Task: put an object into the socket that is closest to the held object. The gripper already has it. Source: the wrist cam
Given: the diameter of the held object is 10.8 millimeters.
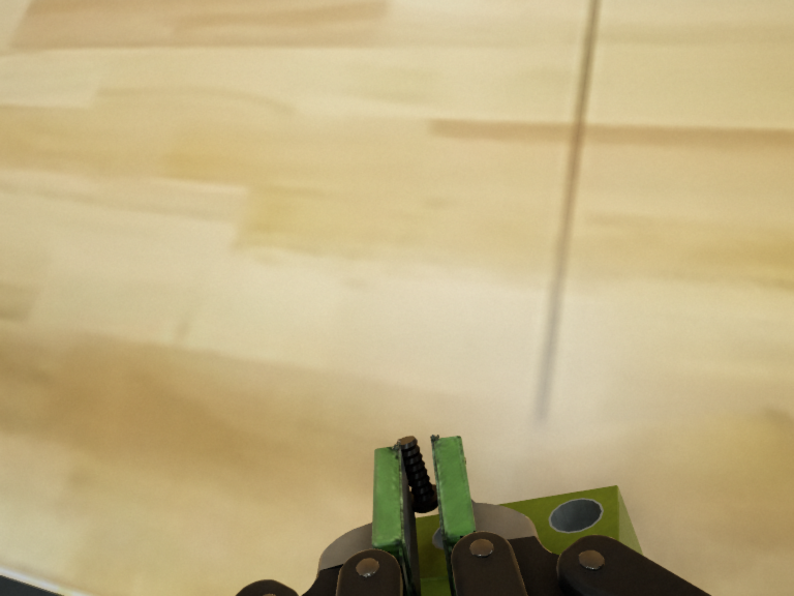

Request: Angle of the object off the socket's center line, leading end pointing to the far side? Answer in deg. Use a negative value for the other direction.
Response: -0.3
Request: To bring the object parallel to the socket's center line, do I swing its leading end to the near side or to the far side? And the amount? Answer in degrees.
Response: 0.3 deg to the far side
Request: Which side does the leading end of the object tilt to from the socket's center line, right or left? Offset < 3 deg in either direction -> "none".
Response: Left
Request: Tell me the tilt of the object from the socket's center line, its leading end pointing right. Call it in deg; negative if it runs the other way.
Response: -4.4
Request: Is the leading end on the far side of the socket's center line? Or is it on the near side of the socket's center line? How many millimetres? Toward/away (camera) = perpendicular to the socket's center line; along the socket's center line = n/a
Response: 2.7 mm to the near side
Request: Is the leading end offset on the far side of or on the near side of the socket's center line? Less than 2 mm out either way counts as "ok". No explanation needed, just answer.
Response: Near side
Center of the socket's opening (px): (455, 532)
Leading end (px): (427, 507)
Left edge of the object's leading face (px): (410, 513)
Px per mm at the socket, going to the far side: 2.0
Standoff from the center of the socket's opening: 11.5 mm
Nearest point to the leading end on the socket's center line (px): (440, 496)
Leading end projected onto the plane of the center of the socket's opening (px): (443, 544)
